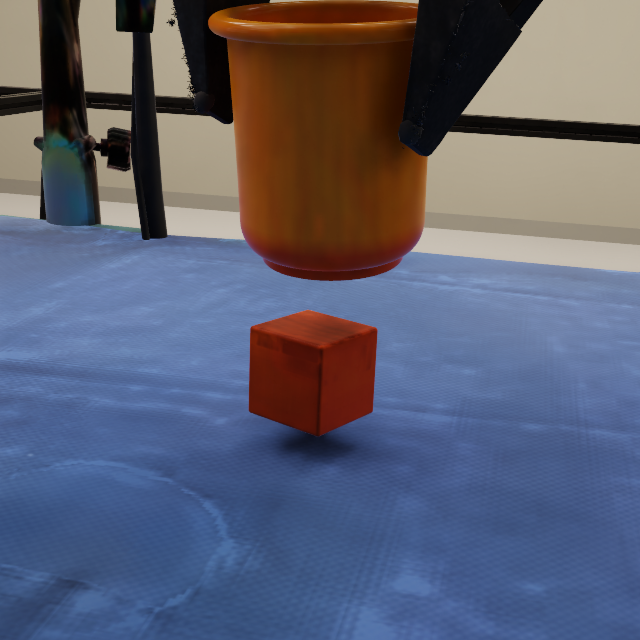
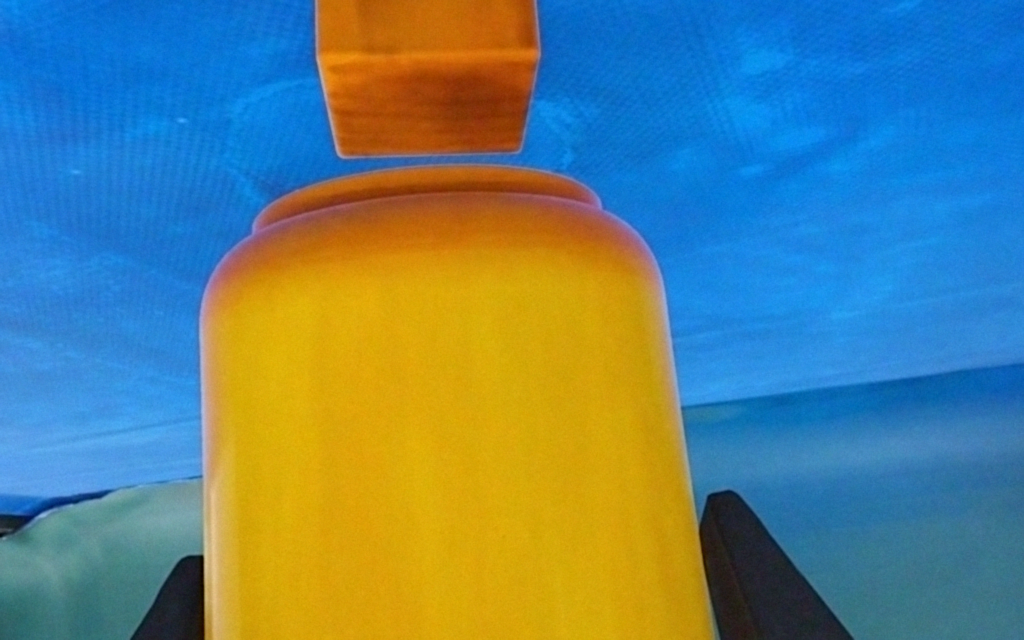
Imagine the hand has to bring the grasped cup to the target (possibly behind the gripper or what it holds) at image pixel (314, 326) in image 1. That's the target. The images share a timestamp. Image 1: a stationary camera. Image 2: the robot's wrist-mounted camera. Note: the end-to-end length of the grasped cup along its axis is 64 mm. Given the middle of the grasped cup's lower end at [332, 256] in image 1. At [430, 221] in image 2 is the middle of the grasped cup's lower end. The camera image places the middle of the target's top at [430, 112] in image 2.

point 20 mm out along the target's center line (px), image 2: [438, 262]
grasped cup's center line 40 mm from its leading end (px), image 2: [459, 591]
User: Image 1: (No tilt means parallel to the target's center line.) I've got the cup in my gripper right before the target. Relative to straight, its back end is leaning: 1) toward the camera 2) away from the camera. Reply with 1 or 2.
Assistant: 1
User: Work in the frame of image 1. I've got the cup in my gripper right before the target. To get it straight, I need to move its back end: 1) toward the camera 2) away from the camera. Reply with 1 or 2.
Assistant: 2
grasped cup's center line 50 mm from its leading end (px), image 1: [331, 68]
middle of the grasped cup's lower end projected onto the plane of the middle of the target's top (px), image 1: [329, 320]
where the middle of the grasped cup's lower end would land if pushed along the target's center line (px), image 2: [422, 79]
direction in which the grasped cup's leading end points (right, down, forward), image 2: [-0.09, -0.98, 0.16]
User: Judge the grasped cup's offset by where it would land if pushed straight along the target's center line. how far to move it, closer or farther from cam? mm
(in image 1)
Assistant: closer, 7 mm
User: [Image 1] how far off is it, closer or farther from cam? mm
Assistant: farther, 7 mm
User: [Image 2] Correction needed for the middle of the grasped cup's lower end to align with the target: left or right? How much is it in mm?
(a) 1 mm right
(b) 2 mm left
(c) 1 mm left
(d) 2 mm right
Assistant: a
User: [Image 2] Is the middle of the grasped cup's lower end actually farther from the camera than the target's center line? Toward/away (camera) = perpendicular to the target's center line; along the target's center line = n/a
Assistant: no
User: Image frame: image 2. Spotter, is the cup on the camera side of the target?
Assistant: Yes
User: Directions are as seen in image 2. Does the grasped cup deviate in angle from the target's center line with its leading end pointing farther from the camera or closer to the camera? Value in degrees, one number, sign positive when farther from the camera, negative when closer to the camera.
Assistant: -7
